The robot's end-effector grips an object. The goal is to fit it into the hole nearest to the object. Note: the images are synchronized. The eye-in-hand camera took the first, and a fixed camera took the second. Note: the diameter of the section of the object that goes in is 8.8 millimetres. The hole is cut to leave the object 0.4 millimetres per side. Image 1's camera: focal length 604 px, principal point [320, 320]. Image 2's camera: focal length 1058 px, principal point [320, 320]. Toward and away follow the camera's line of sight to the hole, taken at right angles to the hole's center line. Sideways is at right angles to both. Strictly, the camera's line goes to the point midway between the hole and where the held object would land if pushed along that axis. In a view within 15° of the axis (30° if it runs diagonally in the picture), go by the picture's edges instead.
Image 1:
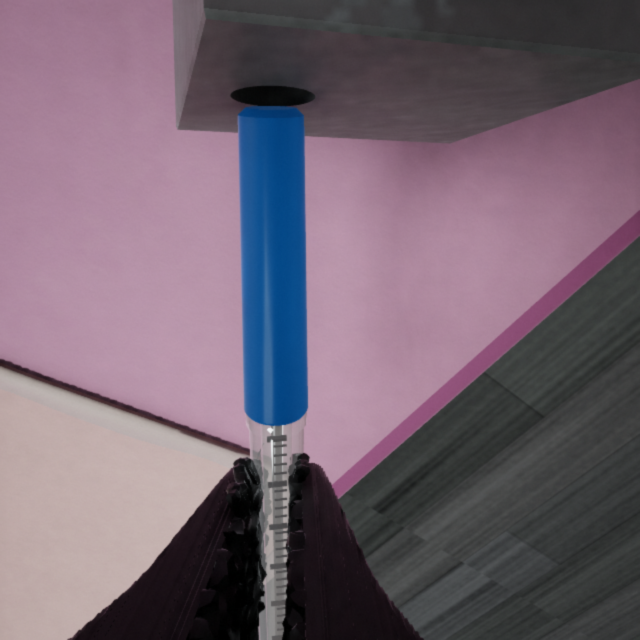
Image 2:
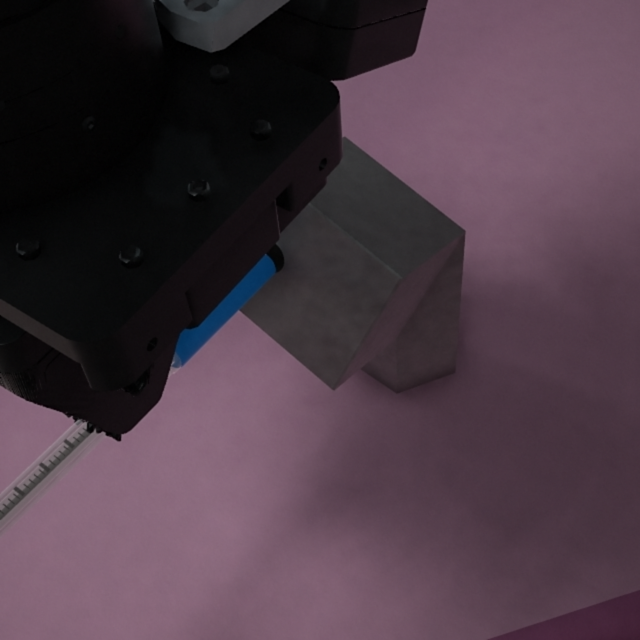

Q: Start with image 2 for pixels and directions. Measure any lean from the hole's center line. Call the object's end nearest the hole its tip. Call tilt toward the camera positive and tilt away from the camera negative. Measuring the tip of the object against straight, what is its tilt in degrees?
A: +13°
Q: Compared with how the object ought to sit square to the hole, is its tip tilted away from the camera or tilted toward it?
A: Toward it
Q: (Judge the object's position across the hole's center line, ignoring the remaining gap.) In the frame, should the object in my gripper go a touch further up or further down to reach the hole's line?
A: up
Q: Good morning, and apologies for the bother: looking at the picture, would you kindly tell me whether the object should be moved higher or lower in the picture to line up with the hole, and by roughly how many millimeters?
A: Higher, by 0.7 mm
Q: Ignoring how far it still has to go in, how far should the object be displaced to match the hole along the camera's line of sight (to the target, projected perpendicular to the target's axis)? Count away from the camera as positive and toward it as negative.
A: -1.4 mm
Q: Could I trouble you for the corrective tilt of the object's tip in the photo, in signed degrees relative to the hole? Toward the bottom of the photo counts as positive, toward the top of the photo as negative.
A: +10°
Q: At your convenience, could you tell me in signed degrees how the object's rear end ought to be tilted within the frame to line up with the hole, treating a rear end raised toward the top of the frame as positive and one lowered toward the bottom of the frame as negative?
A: +10°
